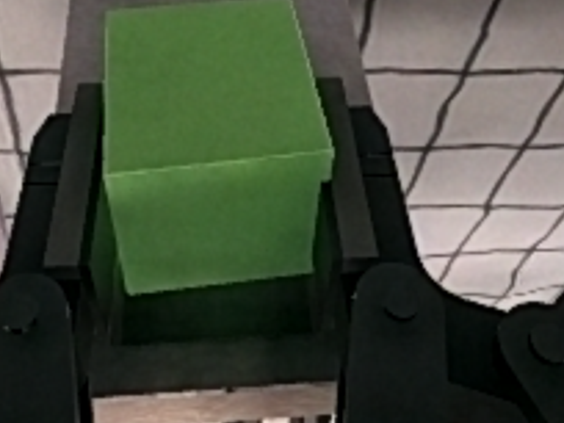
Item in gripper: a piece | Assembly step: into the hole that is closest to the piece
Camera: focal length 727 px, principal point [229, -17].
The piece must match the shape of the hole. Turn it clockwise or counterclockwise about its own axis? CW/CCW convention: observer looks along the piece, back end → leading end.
Clockwise
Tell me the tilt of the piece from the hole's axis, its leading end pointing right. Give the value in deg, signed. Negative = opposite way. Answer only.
-1
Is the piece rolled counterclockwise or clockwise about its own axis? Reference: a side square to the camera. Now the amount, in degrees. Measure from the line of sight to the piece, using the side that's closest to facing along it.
4° counterclockwise
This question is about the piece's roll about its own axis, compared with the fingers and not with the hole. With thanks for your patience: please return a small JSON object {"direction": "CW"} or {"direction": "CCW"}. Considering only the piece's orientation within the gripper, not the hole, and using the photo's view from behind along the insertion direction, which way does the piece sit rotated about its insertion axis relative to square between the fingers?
{"direction": "CCW"}
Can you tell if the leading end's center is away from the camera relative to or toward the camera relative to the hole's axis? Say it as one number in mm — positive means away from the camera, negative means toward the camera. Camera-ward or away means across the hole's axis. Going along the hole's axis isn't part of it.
4.4
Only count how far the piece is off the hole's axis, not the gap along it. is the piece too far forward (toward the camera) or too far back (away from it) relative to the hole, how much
too far back, 4.4 mm
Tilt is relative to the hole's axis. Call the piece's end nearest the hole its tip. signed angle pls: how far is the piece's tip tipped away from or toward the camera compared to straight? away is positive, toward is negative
-6°
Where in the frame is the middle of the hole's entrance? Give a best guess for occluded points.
[211, 233]
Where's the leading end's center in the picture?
[213, 196]
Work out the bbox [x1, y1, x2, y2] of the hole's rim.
[110, 139, 322, 347]
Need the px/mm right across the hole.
5.0
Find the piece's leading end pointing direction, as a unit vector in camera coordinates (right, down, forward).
[0.01, 0.77, 0.64]
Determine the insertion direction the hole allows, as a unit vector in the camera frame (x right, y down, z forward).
[0.01, 0.70, 0.72]
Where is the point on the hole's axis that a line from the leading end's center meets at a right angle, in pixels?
[210, 217]
